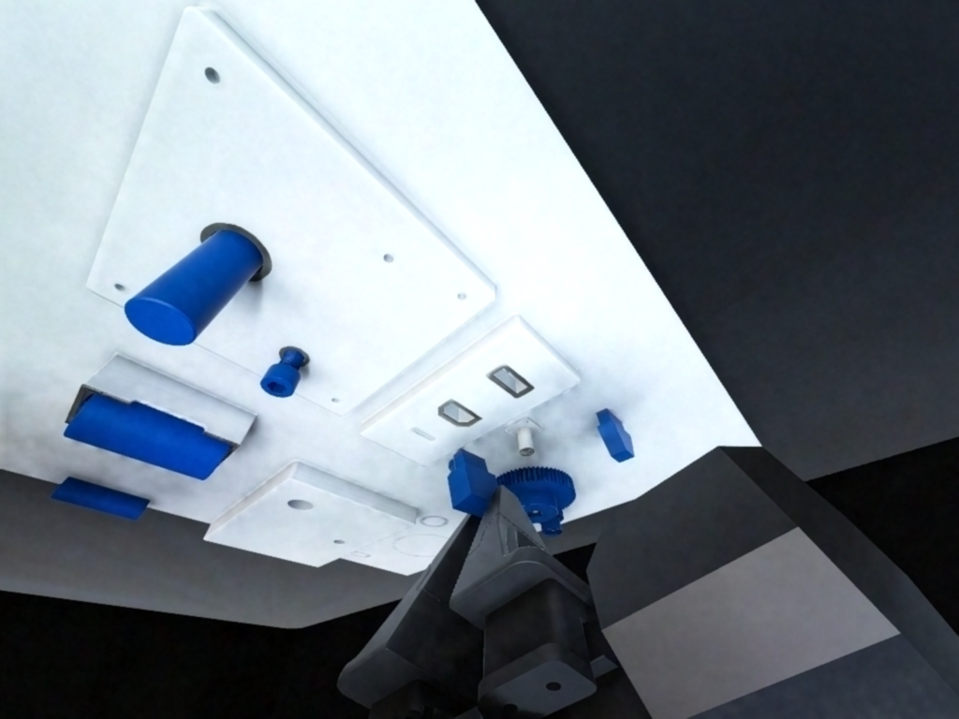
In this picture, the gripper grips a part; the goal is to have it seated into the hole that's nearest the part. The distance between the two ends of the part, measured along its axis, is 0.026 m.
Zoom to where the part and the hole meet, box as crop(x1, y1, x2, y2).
crop(350, 350, 530, 530)
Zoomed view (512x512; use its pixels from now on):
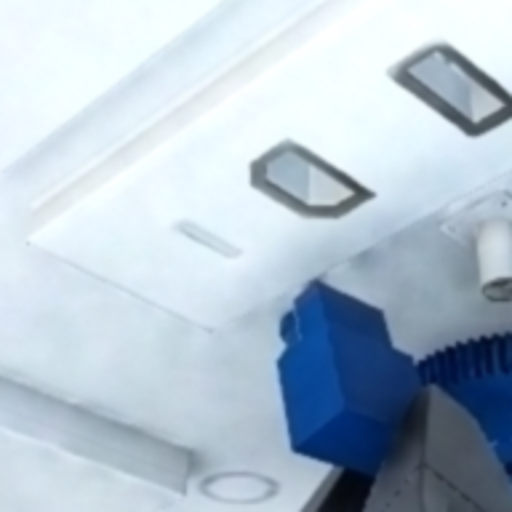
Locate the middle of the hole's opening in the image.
[305, 184]
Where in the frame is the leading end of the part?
[335, 308]
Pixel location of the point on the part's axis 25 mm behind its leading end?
[365, 438]
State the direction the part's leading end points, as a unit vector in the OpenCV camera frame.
[-0.21, -0.58, 0.78]
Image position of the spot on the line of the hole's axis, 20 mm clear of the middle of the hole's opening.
[302, 277]
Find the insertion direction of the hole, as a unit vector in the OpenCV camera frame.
[-0.02, -0.69, 0.73]
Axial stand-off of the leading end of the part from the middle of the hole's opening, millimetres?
22 mm
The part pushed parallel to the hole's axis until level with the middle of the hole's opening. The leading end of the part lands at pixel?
[336, 205]
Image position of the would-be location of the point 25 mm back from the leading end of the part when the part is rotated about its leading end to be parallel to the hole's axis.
[333, 450]
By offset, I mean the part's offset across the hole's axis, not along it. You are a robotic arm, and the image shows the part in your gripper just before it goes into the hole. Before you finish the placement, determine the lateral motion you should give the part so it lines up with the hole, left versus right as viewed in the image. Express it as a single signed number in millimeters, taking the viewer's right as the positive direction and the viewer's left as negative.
-6 mm
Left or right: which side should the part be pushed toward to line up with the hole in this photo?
left
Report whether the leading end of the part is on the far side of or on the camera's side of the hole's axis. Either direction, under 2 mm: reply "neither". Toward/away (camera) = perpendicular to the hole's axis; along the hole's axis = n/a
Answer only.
far side
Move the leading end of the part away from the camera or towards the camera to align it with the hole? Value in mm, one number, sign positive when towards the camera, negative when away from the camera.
6
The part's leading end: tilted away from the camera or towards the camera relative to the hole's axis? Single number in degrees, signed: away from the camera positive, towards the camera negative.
7
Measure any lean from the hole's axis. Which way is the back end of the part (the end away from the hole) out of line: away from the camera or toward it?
Toward it
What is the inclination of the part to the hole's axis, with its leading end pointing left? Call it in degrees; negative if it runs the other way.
11
